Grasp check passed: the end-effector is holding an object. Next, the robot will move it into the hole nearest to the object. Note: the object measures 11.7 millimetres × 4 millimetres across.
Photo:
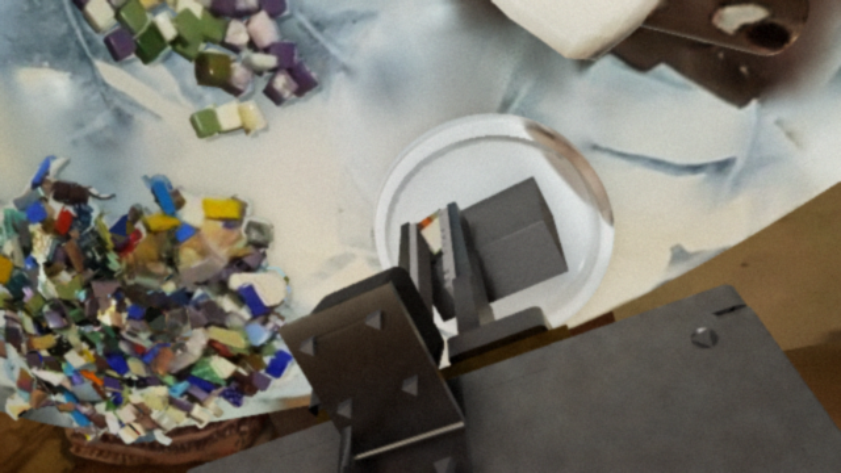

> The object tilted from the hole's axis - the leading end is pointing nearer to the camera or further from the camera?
further
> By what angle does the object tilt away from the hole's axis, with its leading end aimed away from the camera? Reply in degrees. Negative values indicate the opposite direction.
16.9
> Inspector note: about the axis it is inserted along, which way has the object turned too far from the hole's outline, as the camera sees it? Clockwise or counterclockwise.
counterclockwise
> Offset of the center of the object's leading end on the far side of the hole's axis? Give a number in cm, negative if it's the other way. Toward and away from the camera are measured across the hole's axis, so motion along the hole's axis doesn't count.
0.2
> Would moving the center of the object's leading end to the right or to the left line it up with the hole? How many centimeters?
0.3 cm left
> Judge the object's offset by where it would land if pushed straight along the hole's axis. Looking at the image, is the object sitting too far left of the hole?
No
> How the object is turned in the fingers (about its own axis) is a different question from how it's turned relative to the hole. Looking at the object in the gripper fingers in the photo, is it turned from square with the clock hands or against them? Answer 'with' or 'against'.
against
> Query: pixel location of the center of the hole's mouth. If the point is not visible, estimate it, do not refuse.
[443, 258]
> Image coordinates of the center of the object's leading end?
[444, 244]
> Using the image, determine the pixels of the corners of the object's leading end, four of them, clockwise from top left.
[430, 250], [454, 234], [458, 238], [434, 254]
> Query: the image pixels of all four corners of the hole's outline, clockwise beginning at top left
[430, 261], [457, 249], [456, 254], [429, 266]
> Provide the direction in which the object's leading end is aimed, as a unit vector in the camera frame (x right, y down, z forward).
[0.44, 0.73, 0.52]
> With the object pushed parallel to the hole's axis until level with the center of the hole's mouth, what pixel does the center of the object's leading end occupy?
[449, 252]
